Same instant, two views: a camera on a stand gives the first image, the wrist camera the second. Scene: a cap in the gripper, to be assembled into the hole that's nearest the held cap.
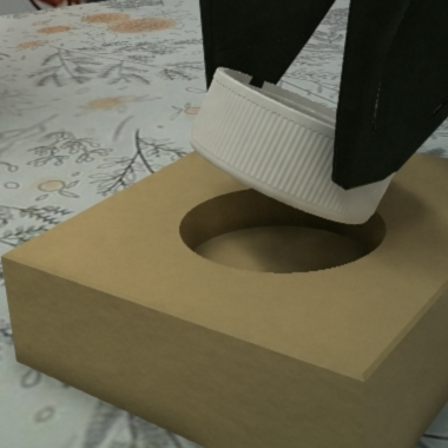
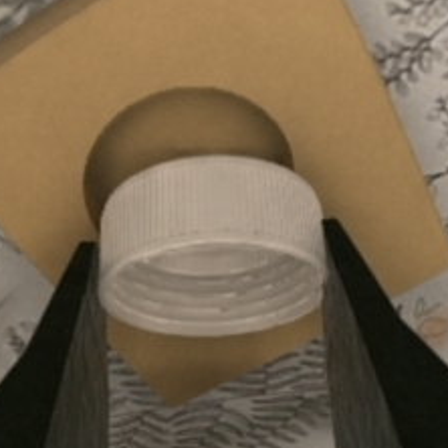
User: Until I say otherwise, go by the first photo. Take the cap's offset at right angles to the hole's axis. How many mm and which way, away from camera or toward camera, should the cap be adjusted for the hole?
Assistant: 2.9 mm toward the camera.
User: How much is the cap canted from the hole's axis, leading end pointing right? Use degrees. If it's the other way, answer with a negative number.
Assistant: -26
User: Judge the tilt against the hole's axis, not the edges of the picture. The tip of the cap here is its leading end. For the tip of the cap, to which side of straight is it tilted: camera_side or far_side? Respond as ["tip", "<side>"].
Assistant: ["tip", "camera_side"]
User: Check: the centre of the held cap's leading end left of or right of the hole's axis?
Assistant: left
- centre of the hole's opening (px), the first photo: (279, 225)
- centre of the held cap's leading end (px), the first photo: (275, 180)
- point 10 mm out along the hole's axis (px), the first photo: (278, 180)
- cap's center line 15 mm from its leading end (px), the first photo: (307, 114)
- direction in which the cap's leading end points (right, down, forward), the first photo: [-0.37, 0.89, 0.25]
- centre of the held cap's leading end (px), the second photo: (211, 213)
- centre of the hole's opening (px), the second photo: (190, 186)
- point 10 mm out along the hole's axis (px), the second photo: (196, 214)
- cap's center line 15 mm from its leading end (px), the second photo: (215, 288)
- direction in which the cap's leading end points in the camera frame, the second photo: [-0.04, -0.90, 0.43]
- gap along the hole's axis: 8.8 mm
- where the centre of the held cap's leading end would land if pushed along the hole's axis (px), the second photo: (205, 189)
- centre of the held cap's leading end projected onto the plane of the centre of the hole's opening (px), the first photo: (275, 219)
